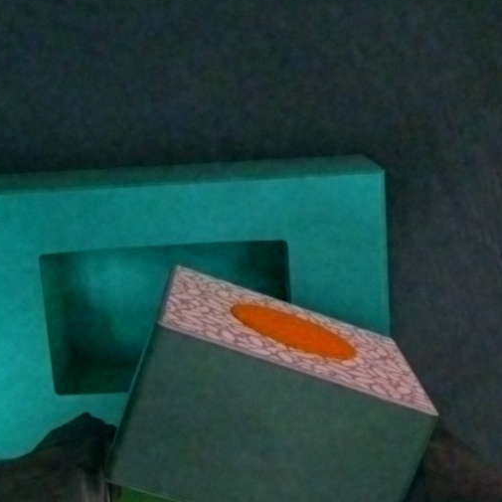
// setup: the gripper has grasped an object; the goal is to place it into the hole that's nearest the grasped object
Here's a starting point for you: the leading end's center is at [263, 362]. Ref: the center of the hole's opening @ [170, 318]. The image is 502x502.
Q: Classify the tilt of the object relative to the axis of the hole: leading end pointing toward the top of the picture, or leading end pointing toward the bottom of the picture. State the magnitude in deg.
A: 0°
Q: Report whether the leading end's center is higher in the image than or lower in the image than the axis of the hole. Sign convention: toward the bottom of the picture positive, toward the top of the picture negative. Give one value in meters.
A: +0.006
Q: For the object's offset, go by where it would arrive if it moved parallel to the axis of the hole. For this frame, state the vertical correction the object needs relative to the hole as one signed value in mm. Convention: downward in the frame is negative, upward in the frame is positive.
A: +6 mm
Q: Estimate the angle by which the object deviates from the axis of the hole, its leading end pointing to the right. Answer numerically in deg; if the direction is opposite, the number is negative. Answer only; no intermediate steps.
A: -1
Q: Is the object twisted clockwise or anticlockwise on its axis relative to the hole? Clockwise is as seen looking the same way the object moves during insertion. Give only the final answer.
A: Clockwise
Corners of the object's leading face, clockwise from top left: [173, 262], [395, 338], [348, 455], [130, 386]
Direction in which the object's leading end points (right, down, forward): [-0.11, -0.25, 0.96]
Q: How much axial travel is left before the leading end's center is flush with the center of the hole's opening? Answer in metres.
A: Hard to tell when looking along the axis: roughly 0.000 to 0.010 m. A side view would settle it.
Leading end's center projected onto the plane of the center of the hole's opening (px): [262, 349]
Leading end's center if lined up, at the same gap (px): [167, 329]
